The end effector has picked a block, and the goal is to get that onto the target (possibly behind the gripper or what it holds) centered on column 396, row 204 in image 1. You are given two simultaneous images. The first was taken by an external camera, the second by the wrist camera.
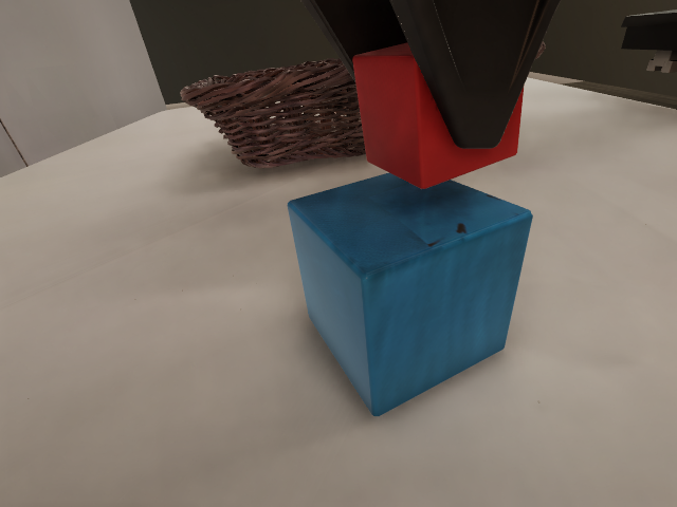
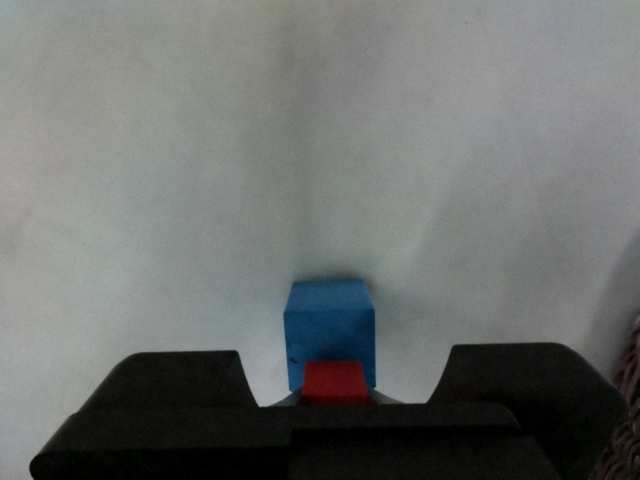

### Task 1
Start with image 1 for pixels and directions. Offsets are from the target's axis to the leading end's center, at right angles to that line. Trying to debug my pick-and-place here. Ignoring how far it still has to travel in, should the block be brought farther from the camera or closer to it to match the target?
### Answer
Closer

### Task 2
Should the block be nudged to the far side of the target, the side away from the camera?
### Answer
No

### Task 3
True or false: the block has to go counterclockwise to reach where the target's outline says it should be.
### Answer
True.

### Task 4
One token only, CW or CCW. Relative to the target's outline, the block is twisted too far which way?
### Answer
CW

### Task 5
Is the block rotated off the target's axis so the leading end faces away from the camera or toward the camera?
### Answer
away

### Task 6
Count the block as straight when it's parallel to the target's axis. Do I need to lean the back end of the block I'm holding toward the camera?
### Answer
No.

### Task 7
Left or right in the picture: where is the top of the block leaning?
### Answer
Left

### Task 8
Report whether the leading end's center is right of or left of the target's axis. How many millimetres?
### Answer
11 mm right

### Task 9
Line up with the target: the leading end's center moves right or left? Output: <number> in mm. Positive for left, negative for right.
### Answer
+11
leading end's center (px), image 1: (436, 159)
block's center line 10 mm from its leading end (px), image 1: (435, 122)
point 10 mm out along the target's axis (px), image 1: (395, 170)
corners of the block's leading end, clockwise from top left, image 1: (366, 162), (446, 135), (518, 155), (422, 191)
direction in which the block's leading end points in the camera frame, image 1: [0.17, 0.82, 0.55]
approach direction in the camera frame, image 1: [0.11, 0.84, 0.53]
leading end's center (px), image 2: (333, 386)
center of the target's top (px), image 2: (330, 352)
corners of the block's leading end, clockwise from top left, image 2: (305, 360), (360, 360), (360, 412), (306, 412)
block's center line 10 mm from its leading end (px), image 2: (333, 399)
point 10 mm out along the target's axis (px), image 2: (331, 363)
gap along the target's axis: 10 mm
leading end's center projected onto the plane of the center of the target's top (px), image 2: (332, 374)
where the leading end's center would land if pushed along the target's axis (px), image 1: (435, 191)
